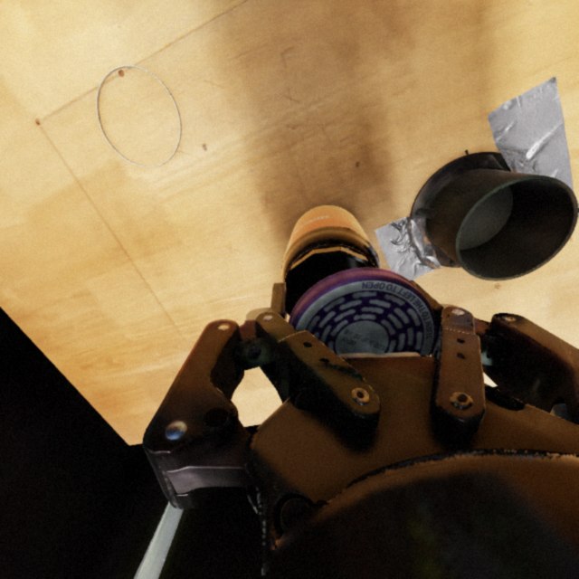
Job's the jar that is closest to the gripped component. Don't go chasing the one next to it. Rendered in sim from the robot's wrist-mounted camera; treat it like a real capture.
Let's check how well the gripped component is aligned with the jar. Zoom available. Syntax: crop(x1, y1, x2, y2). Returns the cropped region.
crop(200, 160, 490, 450)
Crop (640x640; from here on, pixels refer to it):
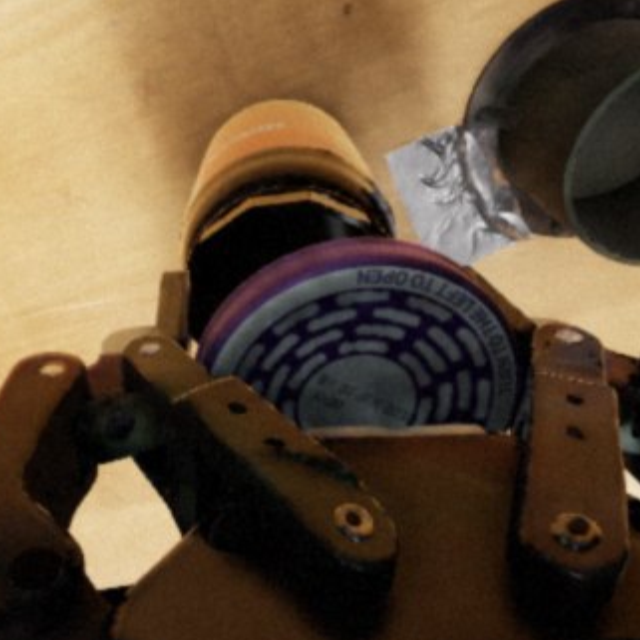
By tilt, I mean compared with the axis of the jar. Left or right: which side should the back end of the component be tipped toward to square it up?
Left
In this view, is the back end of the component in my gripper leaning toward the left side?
No
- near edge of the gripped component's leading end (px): (328, 239)
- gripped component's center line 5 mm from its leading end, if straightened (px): (350, 398)
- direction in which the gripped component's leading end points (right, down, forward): [-0.01, -0.41, 0.91]
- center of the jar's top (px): (291, 303)
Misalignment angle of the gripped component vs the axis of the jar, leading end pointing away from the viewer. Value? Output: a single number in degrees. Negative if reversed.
1
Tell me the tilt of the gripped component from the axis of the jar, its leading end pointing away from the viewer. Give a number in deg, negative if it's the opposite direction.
1
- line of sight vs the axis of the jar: 28°
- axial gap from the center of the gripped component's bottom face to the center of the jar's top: 38.8 mm
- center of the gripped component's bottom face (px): (347, 384)
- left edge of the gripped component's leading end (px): (194, 412)
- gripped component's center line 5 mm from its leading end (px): (353, 398)
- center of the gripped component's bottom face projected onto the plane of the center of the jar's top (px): (329, 299)
